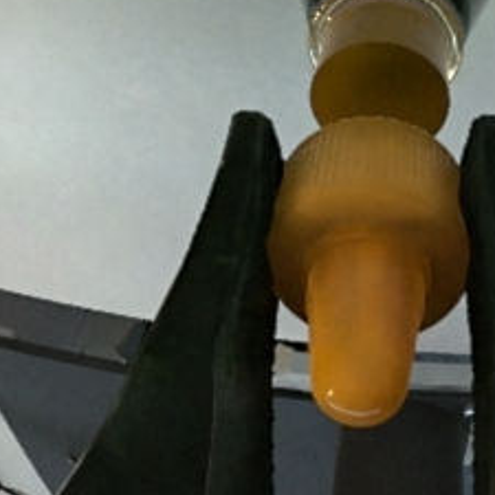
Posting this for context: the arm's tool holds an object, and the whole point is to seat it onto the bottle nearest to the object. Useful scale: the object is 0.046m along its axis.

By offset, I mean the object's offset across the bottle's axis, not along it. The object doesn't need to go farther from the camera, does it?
No, it doesn't.
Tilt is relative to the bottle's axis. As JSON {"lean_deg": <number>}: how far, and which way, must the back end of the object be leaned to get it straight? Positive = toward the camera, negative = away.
{"lean_deg": -10}
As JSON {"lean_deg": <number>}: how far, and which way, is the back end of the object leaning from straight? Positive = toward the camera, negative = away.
{"lean_deg": 10}
